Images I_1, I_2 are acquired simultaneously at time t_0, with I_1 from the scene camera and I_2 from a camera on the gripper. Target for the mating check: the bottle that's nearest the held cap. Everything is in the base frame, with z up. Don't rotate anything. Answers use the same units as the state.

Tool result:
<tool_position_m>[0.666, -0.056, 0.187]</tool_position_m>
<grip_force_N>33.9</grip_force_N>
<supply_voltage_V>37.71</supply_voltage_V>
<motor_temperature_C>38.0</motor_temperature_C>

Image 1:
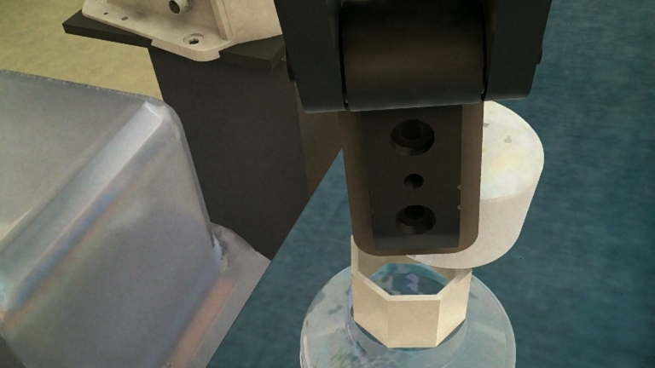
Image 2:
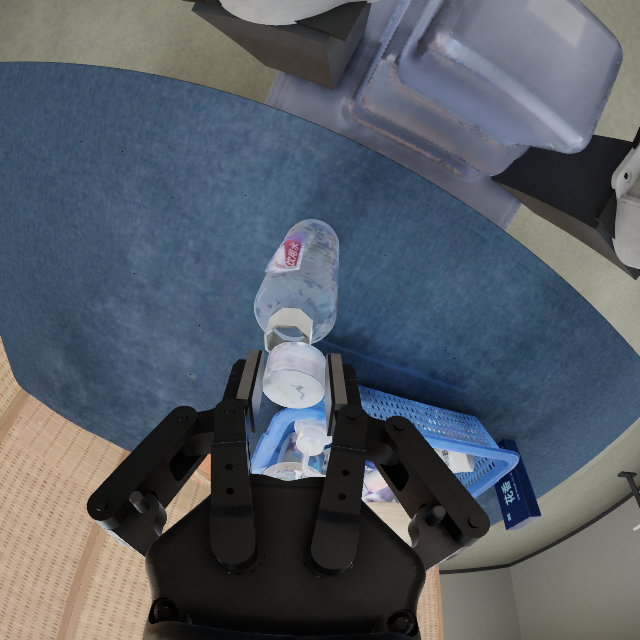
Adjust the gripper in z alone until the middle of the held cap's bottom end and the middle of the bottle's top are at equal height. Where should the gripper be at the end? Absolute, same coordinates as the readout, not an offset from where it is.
[0.666, -0.056, 0.182]
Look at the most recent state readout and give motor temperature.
38.0 C
